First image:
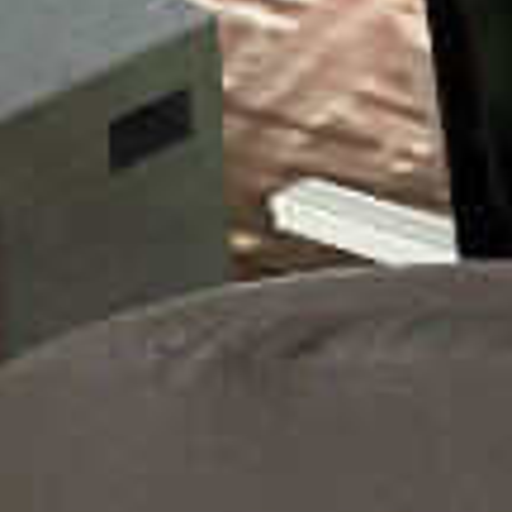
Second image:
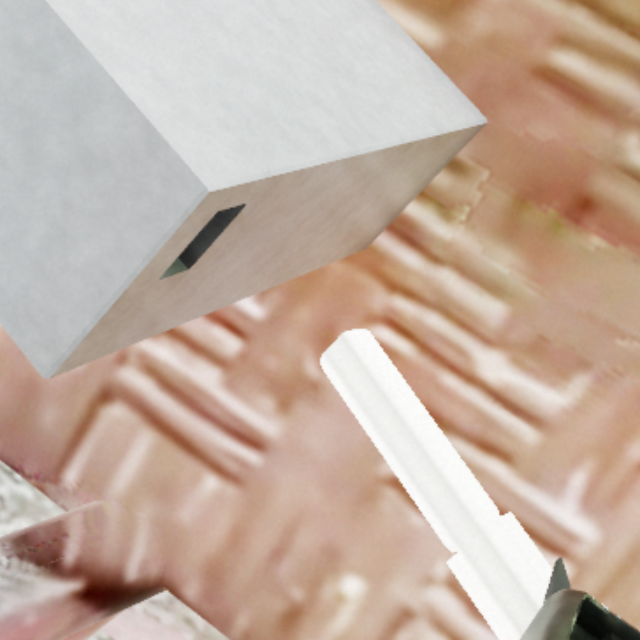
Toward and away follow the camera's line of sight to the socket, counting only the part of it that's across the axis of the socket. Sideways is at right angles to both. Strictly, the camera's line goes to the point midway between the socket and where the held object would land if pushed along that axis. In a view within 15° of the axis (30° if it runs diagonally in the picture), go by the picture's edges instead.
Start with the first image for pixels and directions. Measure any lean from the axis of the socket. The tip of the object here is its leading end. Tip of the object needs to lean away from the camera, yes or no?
No
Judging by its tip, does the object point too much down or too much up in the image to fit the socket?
down
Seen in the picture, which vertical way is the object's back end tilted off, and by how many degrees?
Up, 9°
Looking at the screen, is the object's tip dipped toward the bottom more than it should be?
Yes
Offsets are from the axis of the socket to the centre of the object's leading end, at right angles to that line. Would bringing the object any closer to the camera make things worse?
No
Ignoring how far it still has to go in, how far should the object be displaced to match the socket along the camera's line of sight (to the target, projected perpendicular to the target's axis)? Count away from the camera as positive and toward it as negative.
-4 mm
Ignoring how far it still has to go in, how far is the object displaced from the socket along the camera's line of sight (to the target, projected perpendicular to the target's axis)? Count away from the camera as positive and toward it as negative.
+4 mm
